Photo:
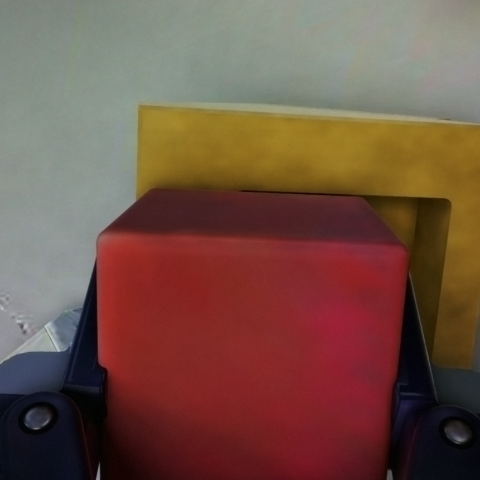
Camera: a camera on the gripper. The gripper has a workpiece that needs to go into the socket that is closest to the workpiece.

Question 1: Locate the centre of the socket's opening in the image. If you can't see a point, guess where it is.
(336, 303)
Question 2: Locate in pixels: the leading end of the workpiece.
(252, 296)
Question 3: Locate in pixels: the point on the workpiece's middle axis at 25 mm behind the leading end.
(250, 333)
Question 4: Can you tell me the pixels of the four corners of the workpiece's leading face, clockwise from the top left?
(148, 186), (365, 196), (349, 397), (147, 388)
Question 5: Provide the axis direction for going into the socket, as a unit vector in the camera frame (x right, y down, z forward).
[-0.16, -0.24, 0.96]
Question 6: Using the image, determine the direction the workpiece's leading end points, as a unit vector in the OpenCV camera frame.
[0.01, -0.25, 0.97]
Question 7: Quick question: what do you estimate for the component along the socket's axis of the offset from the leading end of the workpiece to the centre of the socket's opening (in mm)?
7.0
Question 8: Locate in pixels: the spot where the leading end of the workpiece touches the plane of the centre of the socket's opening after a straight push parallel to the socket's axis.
(248, 287)
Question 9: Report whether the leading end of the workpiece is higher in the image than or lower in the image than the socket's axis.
higher
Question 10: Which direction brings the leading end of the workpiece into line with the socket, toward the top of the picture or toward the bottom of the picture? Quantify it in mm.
5.2 mm down
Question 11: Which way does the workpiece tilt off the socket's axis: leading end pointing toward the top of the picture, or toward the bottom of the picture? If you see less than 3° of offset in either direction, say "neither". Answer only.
neither
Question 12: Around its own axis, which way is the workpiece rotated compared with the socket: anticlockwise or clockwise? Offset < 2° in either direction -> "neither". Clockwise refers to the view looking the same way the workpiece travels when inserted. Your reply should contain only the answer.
neither
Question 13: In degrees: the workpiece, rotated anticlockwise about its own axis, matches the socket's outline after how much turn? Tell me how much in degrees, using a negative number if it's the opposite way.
-1
